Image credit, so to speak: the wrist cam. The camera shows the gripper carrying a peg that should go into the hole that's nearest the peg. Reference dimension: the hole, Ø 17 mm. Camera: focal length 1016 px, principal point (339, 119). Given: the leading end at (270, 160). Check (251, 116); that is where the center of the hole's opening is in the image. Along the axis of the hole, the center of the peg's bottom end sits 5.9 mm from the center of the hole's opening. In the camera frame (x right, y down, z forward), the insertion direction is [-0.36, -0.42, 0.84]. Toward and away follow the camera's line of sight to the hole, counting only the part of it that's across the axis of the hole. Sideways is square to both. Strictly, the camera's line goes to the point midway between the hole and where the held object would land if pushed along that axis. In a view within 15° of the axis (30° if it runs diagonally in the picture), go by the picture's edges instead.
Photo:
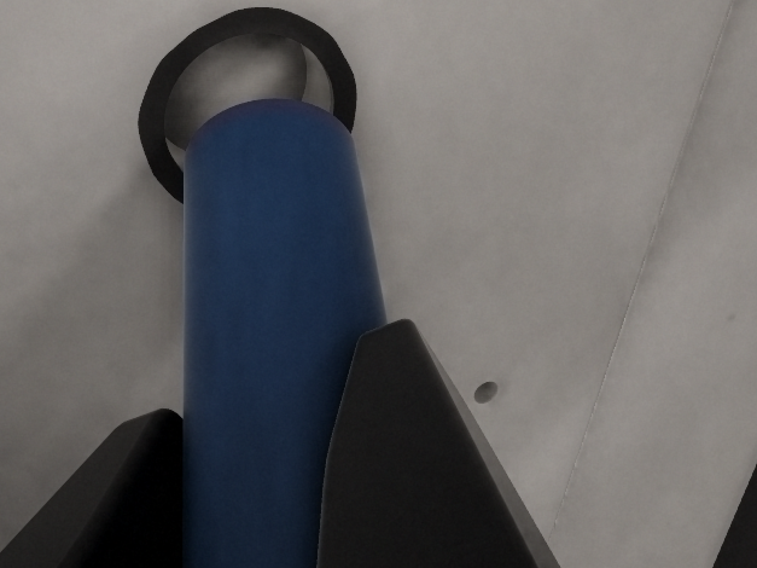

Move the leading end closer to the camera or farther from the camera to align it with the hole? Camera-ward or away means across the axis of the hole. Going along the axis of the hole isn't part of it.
closer
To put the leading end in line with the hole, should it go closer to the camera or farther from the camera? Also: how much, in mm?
closer, 1.7 mm
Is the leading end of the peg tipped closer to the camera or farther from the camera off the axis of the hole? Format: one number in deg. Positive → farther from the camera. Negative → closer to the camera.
-7
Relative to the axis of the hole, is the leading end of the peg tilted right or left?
right
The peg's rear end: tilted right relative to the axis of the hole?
no
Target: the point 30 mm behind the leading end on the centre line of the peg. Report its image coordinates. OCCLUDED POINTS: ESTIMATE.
(298, 452)
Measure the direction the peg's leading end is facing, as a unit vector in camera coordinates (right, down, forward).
[-0.12, -0.66, 0.74]
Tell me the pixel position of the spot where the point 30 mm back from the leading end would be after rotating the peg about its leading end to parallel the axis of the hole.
(404, 358)
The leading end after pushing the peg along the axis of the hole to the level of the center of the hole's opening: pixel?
(252, 133)
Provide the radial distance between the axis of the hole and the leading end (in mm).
1.9 mm
